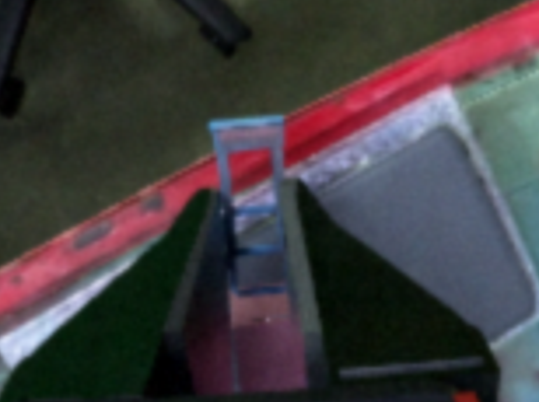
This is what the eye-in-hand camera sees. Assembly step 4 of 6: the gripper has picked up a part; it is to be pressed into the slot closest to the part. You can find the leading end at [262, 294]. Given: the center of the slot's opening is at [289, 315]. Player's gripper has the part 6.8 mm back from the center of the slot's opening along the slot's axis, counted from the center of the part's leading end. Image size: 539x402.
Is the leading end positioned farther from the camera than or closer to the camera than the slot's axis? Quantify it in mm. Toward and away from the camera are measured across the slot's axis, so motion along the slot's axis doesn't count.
Unclear from this view: probably between 11 mm closer and 3 mm farther. I'd look again from closer, or from another side.
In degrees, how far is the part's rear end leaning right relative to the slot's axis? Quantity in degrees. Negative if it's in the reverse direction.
0
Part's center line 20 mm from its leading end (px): [255, 214]
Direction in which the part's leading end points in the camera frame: [0.07, 0.94, 0.33]
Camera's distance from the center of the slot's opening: 17.1 cm
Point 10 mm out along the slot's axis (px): [285, 276]
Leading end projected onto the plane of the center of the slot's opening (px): [265, 321]
